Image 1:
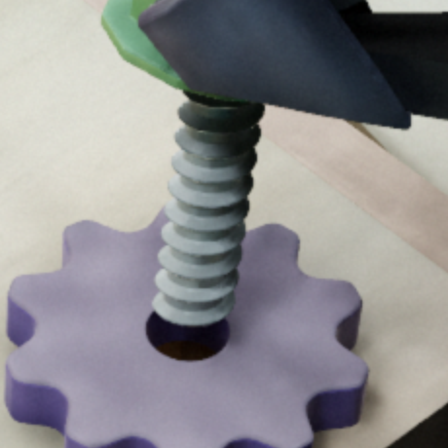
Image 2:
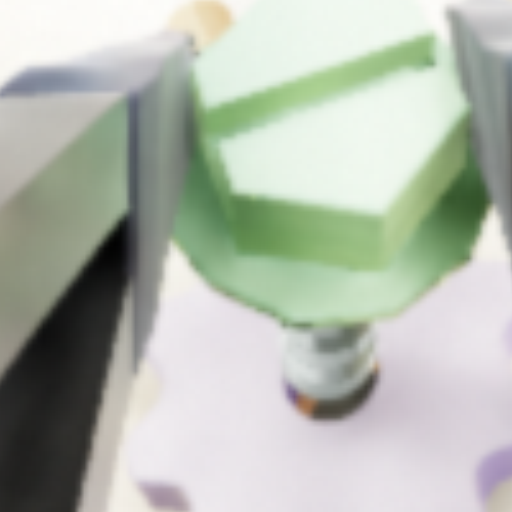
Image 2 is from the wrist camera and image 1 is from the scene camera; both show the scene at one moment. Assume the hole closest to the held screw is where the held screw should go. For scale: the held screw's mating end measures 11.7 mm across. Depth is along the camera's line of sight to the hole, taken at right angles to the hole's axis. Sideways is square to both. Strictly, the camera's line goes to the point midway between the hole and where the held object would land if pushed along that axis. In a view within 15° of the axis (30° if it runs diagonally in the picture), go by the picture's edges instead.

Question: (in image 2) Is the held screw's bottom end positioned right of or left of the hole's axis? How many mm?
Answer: 0.0 mm

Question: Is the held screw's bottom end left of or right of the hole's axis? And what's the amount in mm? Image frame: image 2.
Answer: 0.0 mm
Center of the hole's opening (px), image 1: (187,329)
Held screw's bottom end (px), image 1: (189,311)
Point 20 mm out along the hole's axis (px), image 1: (196,230)
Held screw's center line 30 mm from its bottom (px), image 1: (215,134)
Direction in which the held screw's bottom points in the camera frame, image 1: [-0.14, 0.82, 0.56]
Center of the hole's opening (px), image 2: (330,368)
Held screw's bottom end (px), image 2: (323,354)
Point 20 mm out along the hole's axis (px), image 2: (295,291)
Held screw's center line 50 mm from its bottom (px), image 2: (323,129)
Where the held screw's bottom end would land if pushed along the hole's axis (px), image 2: (329,368)
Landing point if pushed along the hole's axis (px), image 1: (188,329)
